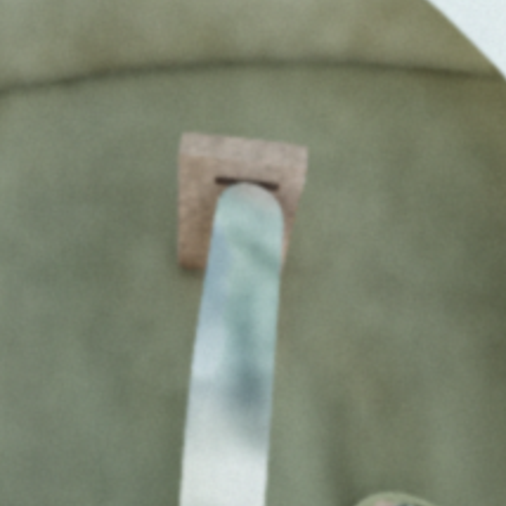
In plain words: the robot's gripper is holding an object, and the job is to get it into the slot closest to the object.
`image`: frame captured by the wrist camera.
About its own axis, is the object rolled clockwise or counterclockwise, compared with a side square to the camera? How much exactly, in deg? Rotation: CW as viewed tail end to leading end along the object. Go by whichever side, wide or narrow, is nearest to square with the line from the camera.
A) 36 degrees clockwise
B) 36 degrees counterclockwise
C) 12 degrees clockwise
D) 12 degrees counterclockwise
C
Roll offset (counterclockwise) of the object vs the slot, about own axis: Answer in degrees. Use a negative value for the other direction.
-10
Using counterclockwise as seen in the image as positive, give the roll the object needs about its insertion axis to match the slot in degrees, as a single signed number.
10
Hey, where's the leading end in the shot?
(253, 184)
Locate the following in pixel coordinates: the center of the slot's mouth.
(247, 184)
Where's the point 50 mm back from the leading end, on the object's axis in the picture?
(244, 271)
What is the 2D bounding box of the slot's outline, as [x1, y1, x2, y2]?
[214, 176, 280, 191]
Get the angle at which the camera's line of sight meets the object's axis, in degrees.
42 degrees
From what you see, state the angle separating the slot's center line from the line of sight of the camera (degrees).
42 degrees
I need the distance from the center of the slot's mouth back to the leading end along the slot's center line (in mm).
2.9 mm
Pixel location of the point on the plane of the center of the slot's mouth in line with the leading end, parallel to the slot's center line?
(253, 180)
